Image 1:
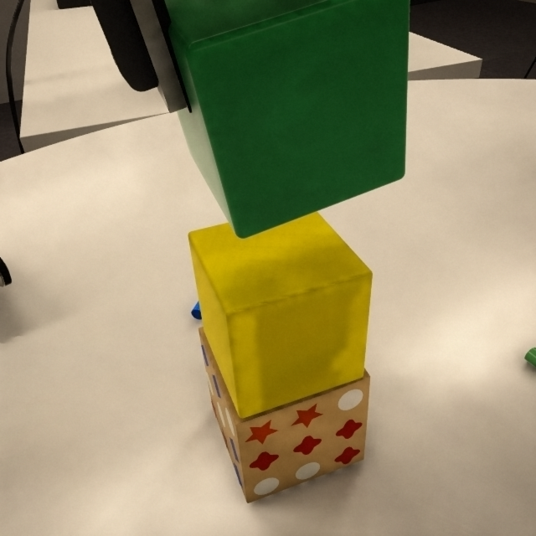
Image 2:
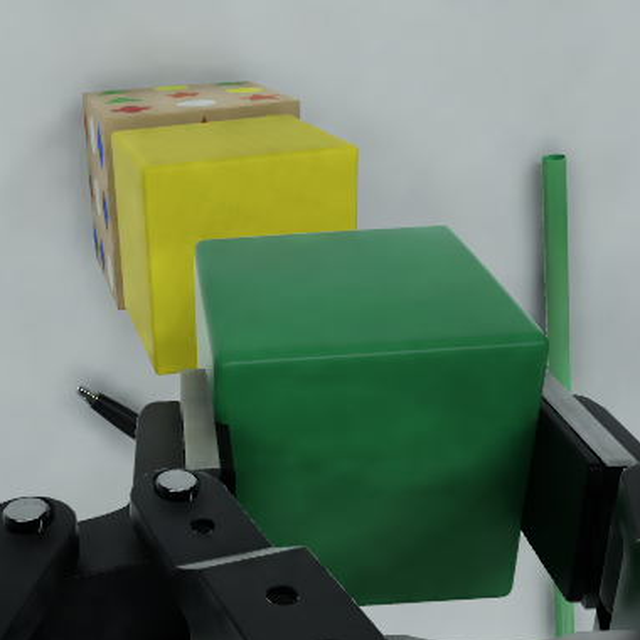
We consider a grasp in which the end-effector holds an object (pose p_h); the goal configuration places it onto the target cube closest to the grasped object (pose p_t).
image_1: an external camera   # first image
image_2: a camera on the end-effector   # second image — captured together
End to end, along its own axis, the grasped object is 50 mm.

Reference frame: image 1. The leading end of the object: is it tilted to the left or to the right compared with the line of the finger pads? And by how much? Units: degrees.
left, 2°

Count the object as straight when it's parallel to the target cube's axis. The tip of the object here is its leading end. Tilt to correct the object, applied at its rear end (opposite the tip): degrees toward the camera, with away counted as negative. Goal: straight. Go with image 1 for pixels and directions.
-7°

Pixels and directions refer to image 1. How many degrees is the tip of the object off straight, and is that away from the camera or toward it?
7°, away from the camera

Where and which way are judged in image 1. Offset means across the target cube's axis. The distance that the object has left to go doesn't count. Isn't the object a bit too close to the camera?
Yes

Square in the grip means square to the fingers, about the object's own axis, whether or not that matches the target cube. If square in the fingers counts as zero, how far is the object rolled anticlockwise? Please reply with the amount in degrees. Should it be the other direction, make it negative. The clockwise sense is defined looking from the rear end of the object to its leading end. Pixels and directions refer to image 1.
+2

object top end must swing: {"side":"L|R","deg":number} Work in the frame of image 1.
{"side":"R","deg":7}
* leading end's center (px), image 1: (289, 167)
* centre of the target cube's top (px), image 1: (274, 249)
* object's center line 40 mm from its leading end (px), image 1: (268, 28)
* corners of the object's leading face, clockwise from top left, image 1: (190, 156), (328, 108), (408, 180), (239, 244)
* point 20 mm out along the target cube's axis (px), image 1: (271, 198)
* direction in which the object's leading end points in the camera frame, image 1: [0.16, 0.71, 0.69]
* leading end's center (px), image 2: (318, 344)
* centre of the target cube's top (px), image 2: (255, 265)
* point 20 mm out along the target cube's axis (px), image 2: (281, 292)
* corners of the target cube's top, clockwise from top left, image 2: (140, 167), (360, 144), (357, 351), (155, 378)
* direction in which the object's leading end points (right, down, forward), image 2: [-0.03, -0.46, 0.89]
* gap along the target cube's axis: 33.2 mm
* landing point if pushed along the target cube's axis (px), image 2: (271, 293)
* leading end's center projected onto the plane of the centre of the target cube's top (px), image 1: (292, 258)
